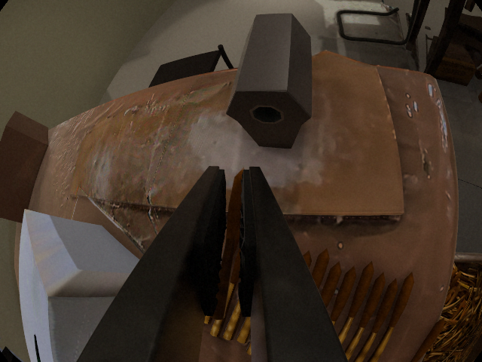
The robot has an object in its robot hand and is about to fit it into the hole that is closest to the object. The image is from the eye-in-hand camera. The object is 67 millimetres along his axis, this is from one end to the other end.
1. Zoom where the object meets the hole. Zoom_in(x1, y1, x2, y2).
zoom_in(170, 80, 350, 260)
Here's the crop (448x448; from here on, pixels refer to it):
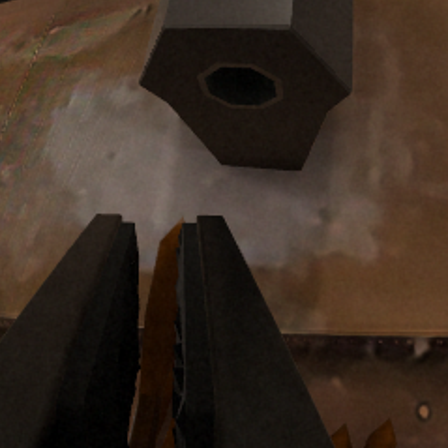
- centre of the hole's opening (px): [240, 87]
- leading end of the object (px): [182, 216]
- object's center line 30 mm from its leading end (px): [151, 393]
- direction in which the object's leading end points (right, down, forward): [0.17, -0.97, 0.14]
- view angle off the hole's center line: 57.9°
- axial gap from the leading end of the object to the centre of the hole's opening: 21.6 mm
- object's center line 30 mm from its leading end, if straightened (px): [149, 395]
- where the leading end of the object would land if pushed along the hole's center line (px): [203, 105]
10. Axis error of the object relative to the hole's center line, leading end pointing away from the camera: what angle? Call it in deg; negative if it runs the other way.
-4.5
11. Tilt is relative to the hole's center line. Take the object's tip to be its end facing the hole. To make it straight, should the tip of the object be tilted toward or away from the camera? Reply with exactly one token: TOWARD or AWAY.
AWAY
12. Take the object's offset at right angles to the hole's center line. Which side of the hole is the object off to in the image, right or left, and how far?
Left, 5.9 mm
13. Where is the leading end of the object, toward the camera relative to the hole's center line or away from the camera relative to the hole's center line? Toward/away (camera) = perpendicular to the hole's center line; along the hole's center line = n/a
away
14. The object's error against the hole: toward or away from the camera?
Away
